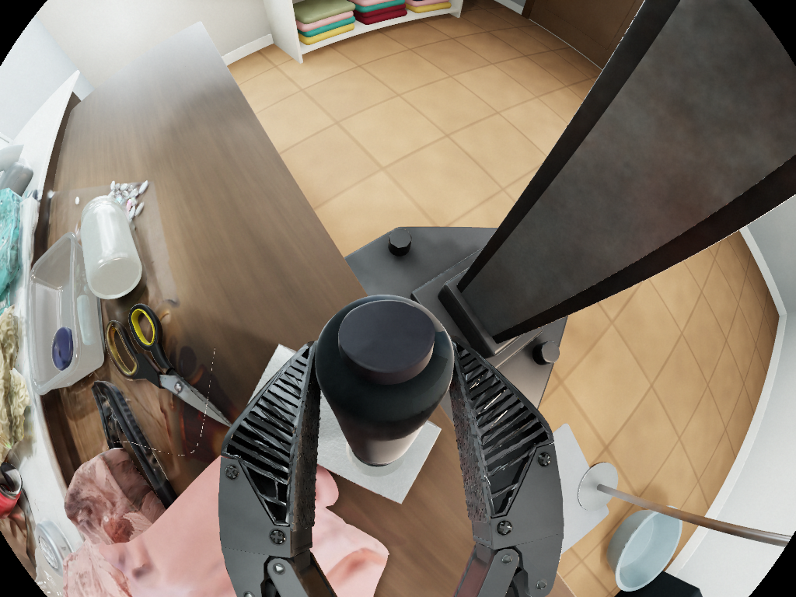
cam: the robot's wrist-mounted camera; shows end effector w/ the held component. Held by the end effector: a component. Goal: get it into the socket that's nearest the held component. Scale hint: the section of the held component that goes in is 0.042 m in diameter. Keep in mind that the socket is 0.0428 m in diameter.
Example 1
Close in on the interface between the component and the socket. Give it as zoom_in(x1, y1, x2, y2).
zoom_in(180, 237, 540, 597)
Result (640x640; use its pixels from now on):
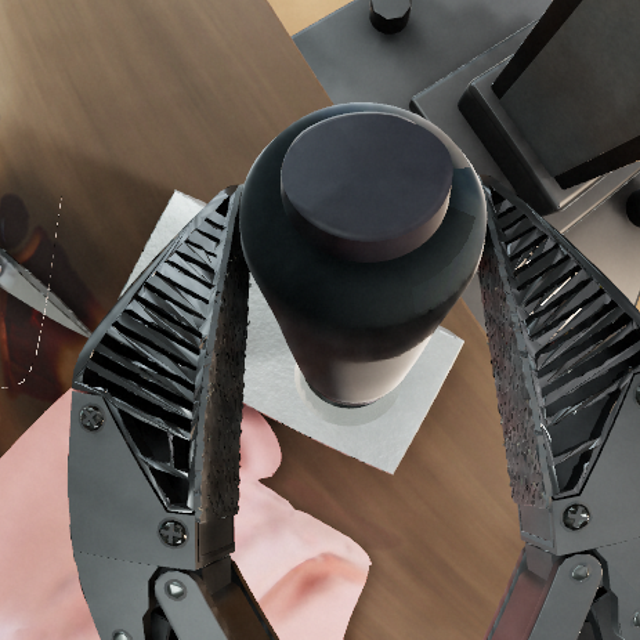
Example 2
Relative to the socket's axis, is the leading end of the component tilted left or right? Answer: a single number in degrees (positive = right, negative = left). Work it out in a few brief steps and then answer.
Leading end at x=353, y=358
50 mm back along its center line: x=356, y=318
If it were straight, that would be at x=352, y=386
The difference has a component of 4.0 px right
At about 3.41 px/mm, that's 4.0 / 3.41 = 1.2 mm
Its back end leans asin(1.2 / 50) = 1° that way, so its leading end points left
So: -1
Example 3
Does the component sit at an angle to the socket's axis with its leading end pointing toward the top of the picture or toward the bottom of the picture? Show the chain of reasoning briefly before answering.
Leading end at x=353, y=358
50 mm back along its center line: x=356, y=318
If it were straight, that would be at x=352, y=386
The difference has a component of 66.1 px toward the top of the picture
At about 3.26 px/mm, that's 66.1 / 3.26 = 20.3 mm
Its back end leans asin(20.3 / 50) = 24° that way, so its leading end points toward the bottom of the picture
So: down
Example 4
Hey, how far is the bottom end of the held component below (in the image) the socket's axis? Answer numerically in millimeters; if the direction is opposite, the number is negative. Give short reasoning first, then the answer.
Leading end at x=353, y=358, socket at x=348, y=376
Gap along the axis ≈ 10.1 mm
Pushed straight in, it lands at x=353, y=354
Its miss has a component of 21.4 px toward the top of the picture
Scale that way ≈ 2.41 px/mm
Offset = 21.4 / 2.41 = 8.9 mm
So: -8.9
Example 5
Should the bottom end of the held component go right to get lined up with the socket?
no
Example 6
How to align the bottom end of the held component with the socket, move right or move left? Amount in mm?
left, 2.0 mm
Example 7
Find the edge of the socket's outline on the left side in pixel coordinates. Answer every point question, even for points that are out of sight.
x=294, y=374
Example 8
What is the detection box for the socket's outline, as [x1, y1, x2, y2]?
[294, 323, 402, 426]
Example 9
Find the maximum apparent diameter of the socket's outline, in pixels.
108 px
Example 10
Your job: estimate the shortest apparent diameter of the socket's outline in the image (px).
102 px
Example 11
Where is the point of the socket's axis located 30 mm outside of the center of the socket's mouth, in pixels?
x=347, y=392
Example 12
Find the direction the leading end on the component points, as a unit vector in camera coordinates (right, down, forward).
[-0.07, 0.64, 0.77]
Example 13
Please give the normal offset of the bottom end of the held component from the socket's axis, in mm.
9.1 mm
